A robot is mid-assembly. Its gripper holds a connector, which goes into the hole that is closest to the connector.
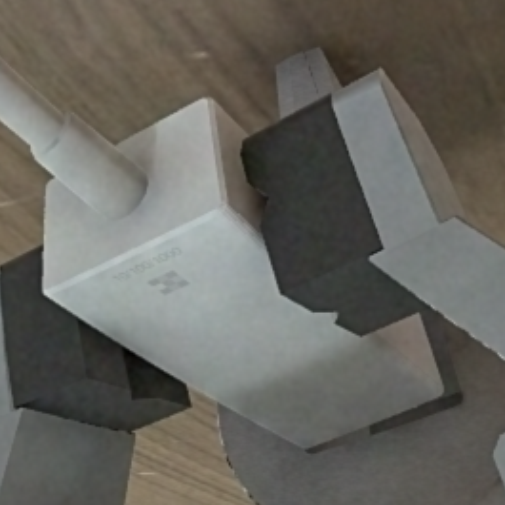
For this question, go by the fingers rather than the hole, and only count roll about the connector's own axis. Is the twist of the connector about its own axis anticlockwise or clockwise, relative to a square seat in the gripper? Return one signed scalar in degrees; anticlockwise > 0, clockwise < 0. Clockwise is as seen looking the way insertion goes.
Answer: -1
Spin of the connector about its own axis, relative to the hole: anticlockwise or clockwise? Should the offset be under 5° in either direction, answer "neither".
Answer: neither
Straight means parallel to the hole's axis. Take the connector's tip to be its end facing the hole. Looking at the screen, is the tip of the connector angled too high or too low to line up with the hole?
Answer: Too high
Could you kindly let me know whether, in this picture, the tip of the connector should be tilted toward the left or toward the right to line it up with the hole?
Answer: The tip should be tilted toward the left.
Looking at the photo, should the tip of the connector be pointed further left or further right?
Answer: It should be pointed further left.
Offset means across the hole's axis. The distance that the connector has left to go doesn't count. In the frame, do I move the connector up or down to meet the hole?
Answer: up
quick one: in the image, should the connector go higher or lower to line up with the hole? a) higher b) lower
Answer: a
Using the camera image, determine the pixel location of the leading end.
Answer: (360, 373)
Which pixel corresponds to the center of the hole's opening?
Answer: (370, 375)
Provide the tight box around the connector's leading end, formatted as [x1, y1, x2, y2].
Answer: [283, 295, 447, 452]
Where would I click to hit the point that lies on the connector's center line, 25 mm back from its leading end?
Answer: (261, 301)
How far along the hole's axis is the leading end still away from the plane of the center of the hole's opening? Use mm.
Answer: 2.4 mm
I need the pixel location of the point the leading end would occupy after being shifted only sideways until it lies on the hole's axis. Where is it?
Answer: (364, 369)
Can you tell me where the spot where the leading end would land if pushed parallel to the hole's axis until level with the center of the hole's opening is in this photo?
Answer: (366, 380)
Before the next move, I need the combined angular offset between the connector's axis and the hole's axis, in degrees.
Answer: 6°
